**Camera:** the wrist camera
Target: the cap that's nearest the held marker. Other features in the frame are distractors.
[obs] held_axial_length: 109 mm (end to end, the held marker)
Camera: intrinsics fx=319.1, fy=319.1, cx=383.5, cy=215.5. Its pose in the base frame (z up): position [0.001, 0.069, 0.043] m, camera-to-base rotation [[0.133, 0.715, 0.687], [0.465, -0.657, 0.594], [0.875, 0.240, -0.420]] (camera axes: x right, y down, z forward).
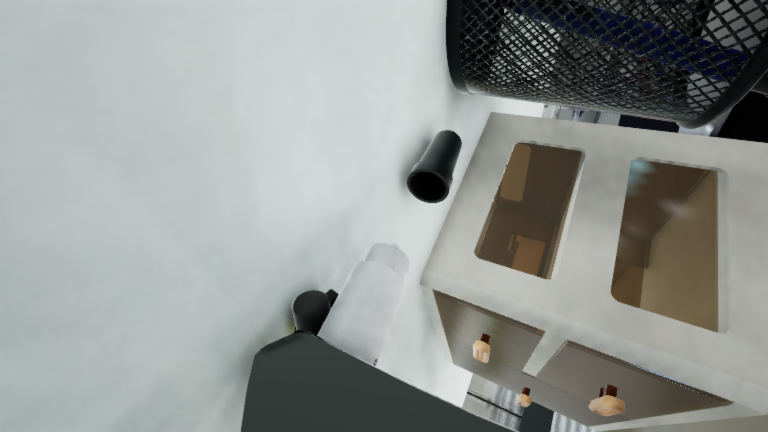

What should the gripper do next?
Move the held marker 1.7 mm to the right and 4.4 mm further from the camera. Then slide it straight in.
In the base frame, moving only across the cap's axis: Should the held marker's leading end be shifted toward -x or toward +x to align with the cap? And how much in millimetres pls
+x, 4.7 mm
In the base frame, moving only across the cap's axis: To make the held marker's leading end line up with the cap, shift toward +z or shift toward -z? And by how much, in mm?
0.0 mm
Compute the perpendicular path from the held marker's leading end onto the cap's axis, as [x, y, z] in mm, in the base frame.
[4.7, 0.0, 0.0]
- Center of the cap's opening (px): (427, 186)
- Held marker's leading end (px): (395, 245)
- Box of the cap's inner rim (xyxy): [410, 171, 445, 200]
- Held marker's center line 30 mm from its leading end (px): (353, 336)
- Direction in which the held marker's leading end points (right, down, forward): [0.36, -0.68, 0.64]
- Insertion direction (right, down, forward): [0.37, -0.68, 0.64]
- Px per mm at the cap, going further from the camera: 2.0
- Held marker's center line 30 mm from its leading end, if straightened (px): (352, 336)
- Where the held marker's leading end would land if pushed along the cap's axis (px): (427, 176)
